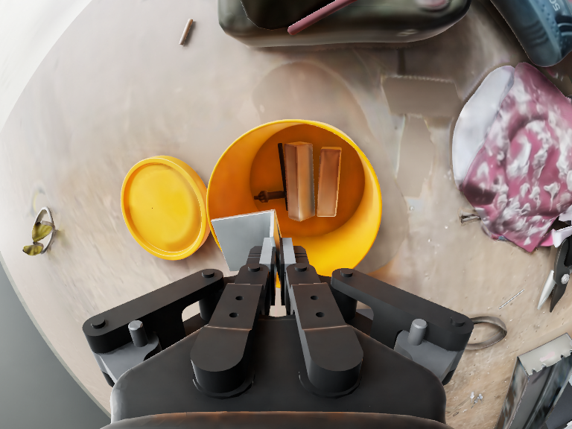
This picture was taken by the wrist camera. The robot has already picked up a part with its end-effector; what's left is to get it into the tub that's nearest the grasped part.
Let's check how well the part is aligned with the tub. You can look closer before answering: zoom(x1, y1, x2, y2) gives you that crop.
zoom(120, 0, 470, 350)
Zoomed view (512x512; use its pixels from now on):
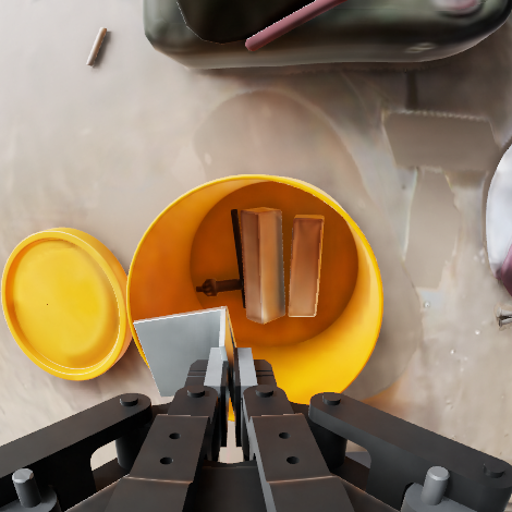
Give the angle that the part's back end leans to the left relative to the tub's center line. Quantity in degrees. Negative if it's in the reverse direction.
-12
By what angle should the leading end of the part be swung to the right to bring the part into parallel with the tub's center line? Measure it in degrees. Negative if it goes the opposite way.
12
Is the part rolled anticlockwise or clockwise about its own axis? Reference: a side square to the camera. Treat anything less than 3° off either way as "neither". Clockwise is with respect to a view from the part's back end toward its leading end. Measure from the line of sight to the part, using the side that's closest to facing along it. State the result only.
Anticlockwise
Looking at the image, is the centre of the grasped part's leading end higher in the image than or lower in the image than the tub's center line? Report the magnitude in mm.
Lower, 18.7 mm
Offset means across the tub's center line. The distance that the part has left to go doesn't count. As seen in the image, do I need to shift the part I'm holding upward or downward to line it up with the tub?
upward
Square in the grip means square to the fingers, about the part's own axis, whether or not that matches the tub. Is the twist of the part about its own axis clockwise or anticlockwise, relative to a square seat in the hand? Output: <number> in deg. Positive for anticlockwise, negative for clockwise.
12
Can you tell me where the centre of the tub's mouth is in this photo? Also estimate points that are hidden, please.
[249, 311]
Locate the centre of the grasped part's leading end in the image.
[191, 354]
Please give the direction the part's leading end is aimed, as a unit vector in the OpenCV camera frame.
[-0.01, -0.39, 0.92]
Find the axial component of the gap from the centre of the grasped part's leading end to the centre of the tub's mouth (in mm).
7.8 mm
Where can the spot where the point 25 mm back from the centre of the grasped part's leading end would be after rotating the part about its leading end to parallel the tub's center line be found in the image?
[171, 381]
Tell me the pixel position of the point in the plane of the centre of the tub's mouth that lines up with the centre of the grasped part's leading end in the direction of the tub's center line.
[196, 347]
